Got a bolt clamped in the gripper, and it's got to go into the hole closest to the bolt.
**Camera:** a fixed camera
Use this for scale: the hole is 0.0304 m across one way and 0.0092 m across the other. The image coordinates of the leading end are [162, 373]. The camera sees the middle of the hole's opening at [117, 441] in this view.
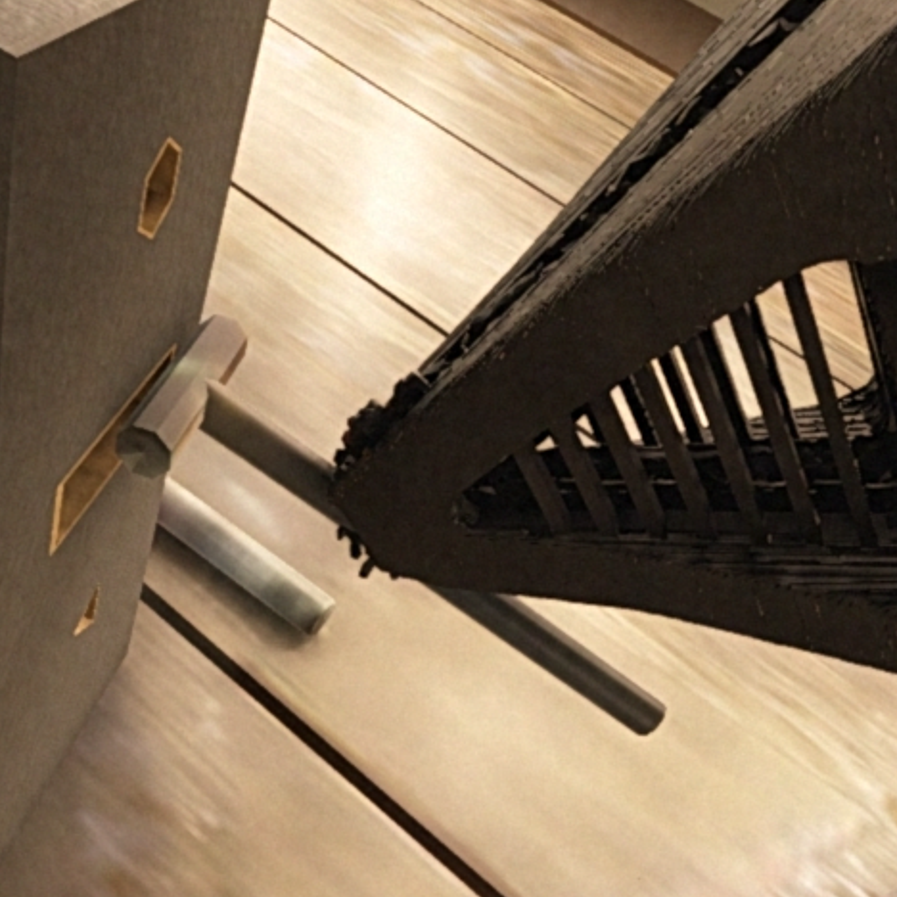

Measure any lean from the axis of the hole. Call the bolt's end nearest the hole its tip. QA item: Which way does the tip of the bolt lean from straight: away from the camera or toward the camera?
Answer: The tip leans 11° toward the camera.
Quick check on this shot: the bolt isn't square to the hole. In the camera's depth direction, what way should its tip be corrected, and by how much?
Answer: Away from the camera, 11°
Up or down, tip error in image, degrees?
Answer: Up 12°
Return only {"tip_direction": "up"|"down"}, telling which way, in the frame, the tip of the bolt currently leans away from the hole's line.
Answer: {"tip_direction": "up"}
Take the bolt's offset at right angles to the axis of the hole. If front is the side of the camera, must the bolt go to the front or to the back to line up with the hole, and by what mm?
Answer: To the front, 2 mm.
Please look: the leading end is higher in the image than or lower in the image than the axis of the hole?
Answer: higher
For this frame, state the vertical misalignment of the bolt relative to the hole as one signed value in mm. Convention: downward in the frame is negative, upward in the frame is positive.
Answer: +9 mm
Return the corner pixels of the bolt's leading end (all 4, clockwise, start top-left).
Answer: [211, 307], [192, 336], [106, 449], [125, 418]
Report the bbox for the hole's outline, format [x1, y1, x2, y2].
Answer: [55, 349, 172, 546]
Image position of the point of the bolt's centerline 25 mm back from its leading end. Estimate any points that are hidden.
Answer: [332, 493]
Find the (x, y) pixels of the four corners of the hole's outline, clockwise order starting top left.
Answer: [172, 349], [160, 408], [55, 546], [63, 483]
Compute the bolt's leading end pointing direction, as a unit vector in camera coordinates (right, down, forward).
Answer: [-0.80, -0.54, -0.25]
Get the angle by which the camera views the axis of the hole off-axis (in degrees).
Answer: 76
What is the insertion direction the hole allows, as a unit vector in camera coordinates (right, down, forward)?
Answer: [-0.92, -0.38, -0.05]
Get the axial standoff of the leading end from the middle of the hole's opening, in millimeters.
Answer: 2
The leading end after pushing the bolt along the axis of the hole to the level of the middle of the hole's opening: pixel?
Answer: [150, 368]
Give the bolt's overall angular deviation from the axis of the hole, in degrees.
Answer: 16
